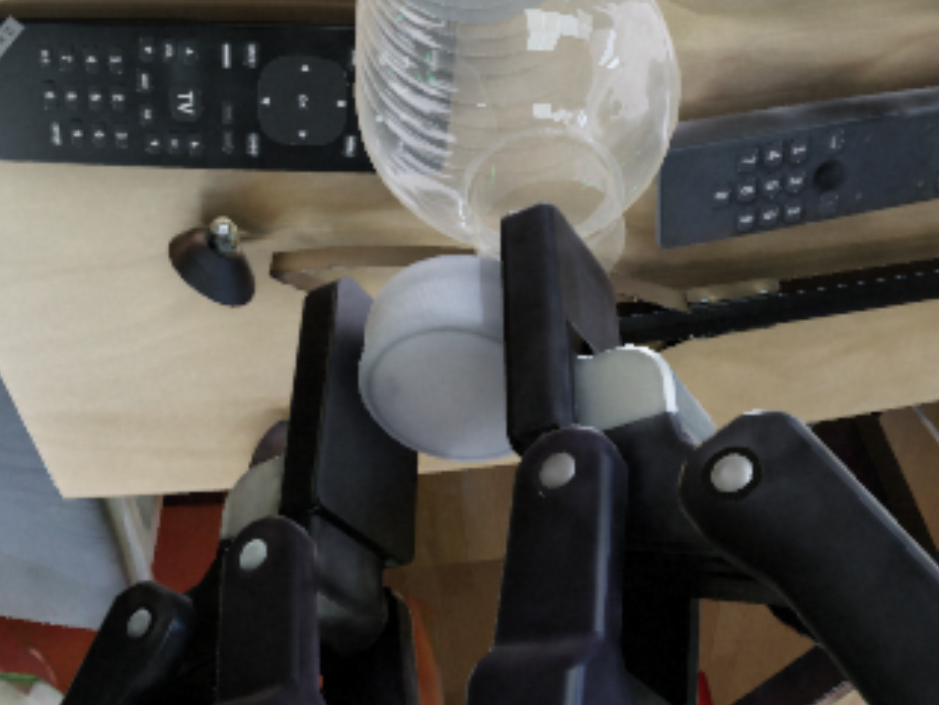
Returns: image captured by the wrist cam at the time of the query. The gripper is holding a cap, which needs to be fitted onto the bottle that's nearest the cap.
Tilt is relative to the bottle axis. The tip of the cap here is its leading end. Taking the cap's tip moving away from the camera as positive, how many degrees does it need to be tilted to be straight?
-4°
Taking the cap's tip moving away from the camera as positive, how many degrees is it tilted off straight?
4°
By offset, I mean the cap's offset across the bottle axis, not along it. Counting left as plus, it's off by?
14.1 mm
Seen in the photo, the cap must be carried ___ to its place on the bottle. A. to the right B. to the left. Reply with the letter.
A
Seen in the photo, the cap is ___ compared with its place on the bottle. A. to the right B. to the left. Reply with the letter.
B
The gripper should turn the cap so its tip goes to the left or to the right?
So the tip goes to the left.
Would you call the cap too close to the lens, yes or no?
Yes
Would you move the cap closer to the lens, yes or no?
No
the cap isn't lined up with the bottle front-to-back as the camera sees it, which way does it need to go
back, away from the camera
